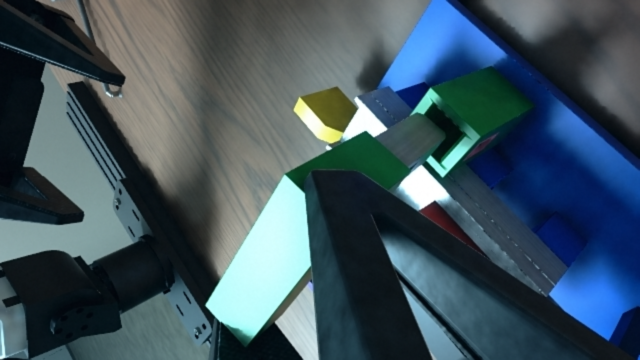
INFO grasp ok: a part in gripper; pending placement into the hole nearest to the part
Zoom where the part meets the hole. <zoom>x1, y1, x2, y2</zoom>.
<zoom>320, 40, 500, 220</zoom>
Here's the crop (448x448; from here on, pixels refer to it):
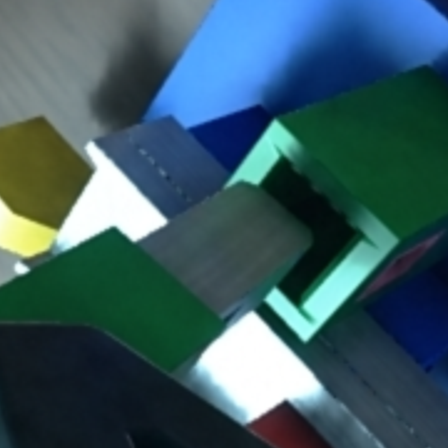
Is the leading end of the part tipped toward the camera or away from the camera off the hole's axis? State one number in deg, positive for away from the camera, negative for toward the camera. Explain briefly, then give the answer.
Leading end at [264, 233]
30 mm back along its center line: [182, 291]
If it were straight, that would be at [144, 290]
The difference has a component of 30.5 px toward the camera
At about 5.7 px/mm, that's 30.5 / 5.7 = 5.4 mm
Its back end leans asin(5.4 / 30) = 10° that way, so its leading end points away from the camera
Answer: 10
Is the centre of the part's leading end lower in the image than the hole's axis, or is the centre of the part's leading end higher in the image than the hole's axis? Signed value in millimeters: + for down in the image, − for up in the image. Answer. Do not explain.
-1.7
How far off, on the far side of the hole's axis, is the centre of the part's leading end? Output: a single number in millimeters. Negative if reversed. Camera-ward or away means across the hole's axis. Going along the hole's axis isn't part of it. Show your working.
Leading end at [264, 233], hole at [290, 233]
Gap along the axis ≈ 1.8 mm
Pushed straight in, it lands at [270, 230]
Its miss has a component of 16.9 px away from the camera
Scale that way ≈ 5.57 px/mm
Offset = 16.9 / 5.57 = 3.0 mm
Answer: 3.0
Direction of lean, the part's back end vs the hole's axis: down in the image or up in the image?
Down
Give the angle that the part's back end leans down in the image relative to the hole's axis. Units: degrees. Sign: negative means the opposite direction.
4
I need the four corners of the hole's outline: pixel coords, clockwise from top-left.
[283, 157], [361, 235], [297, 306], [226, 232]
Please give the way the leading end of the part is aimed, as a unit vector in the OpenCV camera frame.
[0.54, -0.33, 0.77]
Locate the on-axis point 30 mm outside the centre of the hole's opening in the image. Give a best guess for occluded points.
[173, 290]
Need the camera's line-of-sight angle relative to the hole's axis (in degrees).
34°
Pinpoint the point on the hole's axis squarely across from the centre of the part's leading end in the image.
[284, 236]
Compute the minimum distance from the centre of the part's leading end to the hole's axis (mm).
3.5 mm
